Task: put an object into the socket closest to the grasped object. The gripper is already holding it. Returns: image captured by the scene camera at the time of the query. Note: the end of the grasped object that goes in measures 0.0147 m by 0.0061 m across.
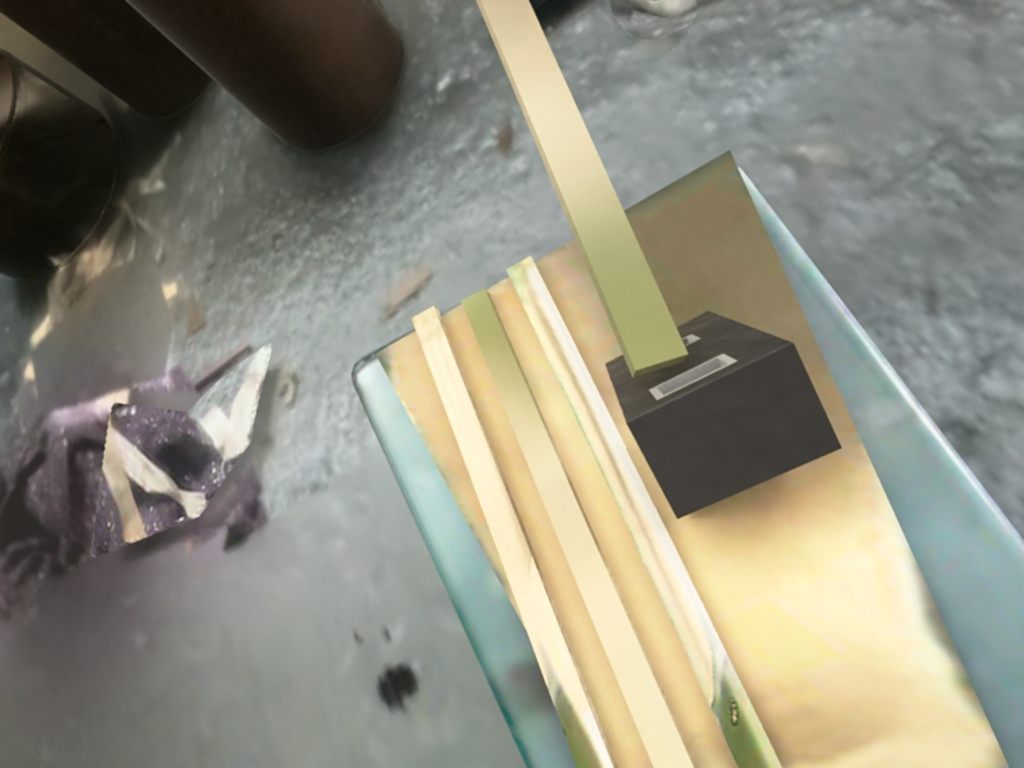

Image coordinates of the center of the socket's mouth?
(690, 376)
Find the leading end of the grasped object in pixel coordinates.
(660, 367)
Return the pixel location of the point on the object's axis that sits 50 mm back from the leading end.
(594, 214)
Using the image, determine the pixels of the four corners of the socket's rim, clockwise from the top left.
(656, 387), (718, 357), (728, 363), (662, 395)
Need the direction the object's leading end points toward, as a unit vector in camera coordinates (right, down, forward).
[0.31, 0.91, -0.27]
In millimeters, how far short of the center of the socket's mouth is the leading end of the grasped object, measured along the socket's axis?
5 mm
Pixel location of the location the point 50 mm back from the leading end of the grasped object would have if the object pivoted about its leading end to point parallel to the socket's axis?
(573, 197)
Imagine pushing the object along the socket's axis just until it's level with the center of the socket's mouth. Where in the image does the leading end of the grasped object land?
(668, 382)
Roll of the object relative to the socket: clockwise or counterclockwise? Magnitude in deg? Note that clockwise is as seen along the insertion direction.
Counterclockwise, 9.9 deg
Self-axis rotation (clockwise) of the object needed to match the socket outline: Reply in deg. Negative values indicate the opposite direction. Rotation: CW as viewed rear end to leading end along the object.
+9.9
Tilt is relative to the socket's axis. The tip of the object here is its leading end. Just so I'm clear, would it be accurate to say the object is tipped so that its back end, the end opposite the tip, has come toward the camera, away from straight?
No
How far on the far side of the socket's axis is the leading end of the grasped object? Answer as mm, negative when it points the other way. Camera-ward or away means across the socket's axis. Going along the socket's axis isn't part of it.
+3
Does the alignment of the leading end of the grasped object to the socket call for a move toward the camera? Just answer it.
Yes
